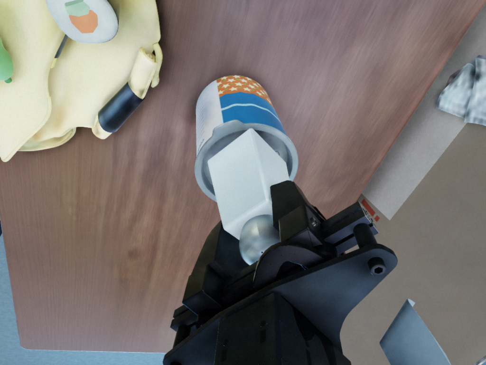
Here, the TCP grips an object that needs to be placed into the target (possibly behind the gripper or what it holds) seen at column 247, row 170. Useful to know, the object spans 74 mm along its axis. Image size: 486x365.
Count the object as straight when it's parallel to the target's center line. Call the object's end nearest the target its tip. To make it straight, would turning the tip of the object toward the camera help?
No
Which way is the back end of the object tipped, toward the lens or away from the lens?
Away from the lens
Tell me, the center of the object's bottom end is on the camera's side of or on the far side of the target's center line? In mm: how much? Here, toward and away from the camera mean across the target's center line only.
Camera's side, 8.4 mm
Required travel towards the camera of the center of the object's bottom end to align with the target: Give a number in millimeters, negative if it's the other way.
-8.4
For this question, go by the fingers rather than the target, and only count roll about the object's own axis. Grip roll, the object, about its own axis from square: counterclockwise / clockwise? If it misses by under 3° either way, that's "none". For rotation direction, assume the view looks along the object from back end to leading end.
none
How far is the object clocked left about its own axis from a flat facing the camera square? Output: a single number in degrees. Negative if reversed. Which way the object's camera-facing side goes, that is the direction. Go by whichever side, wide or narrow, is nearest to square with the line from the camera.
28.8
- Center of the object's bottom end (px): [247, 161]
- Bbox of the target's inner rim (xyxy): [201, 130, 292, 203]
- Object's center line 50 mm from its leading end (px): [260, 221]
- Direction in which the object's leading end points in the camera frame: [-0.12, -0.65, 0.75]
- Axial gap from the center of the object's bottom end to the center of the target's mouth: 2.3 mm
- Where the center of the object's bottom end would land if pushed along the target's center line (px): [246, 159]
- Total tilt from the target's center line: 1.6°
